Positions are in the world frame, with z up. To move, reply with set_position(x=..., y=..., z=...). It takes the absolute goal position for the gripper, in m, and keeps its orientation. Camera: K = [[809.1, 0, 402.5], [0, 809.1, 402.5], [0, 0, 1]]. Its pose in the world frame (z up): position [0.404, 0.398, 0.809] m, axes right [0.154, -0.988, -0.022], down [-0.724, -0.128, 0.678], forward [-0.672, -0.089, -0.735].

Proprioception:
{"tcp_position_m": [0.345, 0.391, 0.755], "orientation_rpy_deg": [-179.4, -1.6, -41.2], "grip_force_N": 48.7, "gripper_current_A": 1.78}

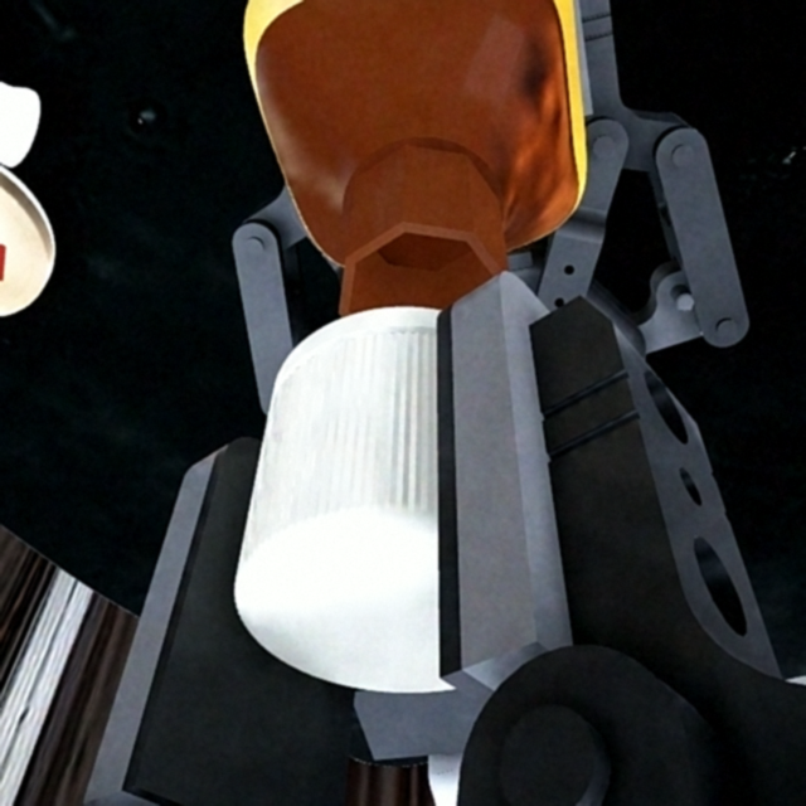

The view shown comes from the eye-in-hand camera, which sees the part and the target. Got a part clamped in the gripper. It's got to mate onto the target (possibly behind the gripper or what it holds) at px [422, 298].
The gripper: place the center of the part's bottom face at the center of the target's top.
set_position(x=0.342, y=0.389, z=0.730)
